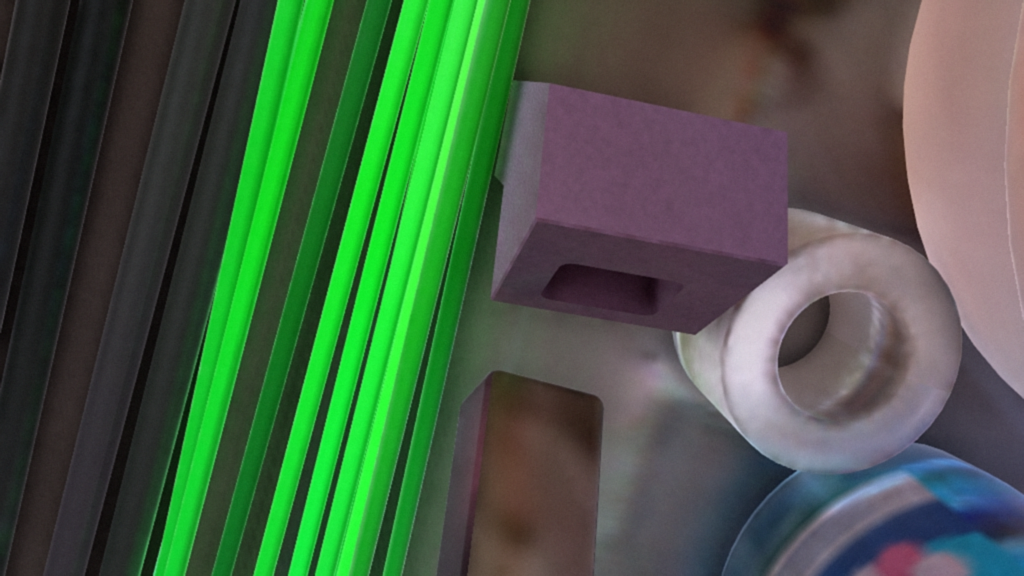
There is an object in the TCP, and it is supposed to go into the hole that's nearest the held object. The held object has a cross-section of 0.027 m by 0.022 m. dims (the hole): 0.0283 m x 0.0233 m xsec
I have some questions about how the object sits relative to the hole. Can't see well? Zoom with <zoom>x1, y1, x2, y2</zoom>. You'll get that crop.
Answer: <zoom>330, 146, 760, 576</zoom>
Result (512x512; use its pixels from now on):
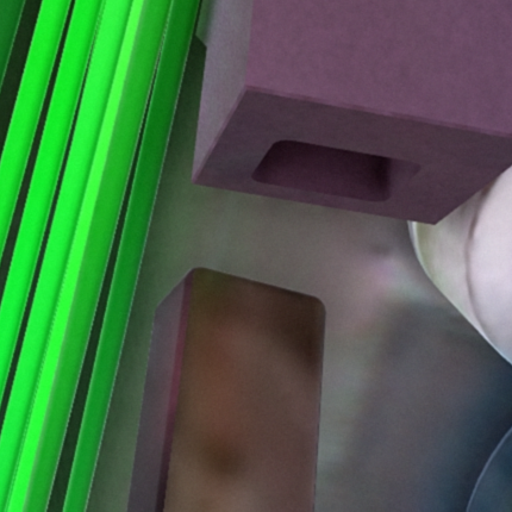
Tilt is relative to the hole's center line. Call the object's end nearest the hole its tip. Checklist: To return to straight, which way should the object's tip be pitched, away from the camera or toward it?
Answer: The tip should be pitched 9° toward the camera.
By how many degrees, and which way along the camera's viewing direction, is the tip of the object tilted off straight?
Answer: 9° away from the camera
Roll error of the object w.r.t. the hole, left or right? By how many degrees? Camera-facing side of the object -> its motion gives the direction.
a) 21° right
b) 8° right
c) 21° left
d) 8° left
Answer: b
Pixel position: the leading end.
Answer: (240, 297)
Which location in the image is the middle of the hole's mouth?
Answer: (333, 172)
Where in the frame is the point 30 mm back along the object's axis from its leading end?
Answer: (223, 458)
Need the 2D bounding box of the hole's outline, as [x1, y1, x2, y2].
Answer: [247, 137, 426, 203]
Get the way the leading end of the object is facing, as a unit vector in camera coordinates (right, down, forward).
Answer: [0.10, -0.86, 0.50]
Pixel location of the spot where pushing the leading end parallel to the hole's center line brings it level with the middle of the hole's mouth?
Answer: (252, 167)
